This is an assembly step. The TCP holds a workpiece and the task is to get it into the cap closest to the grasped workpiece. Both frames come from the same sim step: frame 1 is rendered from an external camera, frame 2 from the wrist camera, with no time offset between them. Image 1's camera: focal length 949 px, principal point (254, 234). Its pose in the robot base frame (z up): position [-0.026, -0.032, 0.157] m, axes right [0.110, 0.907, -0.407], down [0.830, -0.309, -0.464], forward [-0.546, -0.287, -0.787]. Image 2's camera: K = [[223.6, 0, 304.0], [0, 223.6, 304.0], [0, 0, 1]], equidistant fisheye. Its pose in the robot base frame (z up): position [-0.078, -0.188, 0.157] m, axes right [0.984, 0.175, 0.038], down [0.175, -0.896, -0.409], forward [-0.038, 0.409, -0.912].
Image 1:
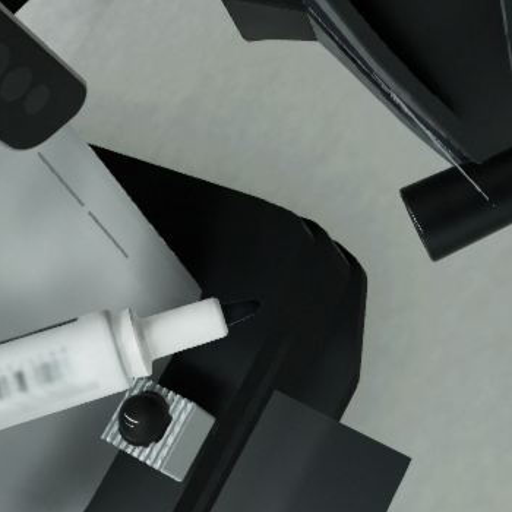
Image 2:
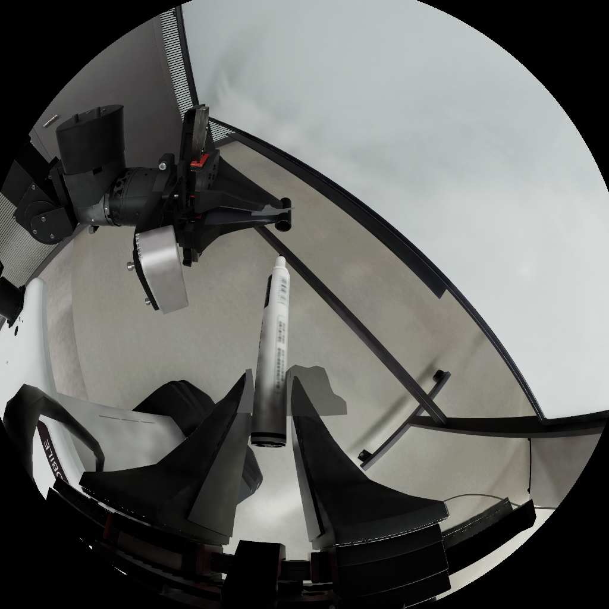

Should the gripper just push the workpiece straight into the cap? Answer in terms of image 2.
Not yet. Tilt the workpiece's tail end 14° away from the viewer, pivoting on its leading end. Shift the workpiece 1.6 mm toward the viewer. Then slide it straight in.

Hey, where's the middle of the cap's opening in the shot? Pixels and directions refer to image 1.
(415, 226)

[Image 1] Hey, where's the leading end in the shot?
(260, 303)

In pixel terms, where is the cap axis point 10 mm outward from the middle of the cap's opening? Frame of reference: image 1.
(363, 250)

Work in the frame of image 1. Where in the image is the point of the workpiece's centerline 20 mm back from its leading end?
(155, 336)

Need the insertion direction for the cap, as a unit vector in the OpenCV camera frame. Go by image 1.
[0.89, -0.43, -0.14]

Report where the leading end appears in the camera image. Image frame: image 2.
(281, 254)

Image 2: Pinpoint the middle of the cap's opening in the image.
(283, 226)

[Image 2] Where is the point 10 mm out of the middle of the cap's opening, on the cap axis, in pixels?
(282, 234)

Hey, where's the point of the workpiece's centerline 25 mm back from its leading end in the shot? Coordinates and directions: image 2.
(279, 274)

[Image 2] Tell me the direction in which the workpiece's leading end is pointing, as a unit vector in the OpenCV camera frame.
[-0.02, -0.74, 0.67]

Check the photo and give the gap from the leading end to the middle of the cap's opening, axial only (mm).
31.1 mm

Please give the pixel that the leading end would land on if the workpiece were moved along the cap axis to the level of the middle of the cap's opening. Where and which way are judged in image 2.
(283, 227)

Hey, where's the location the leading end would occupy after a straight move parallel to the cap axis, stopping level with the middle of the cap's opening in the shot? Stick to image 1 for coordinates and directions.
(417, 230)
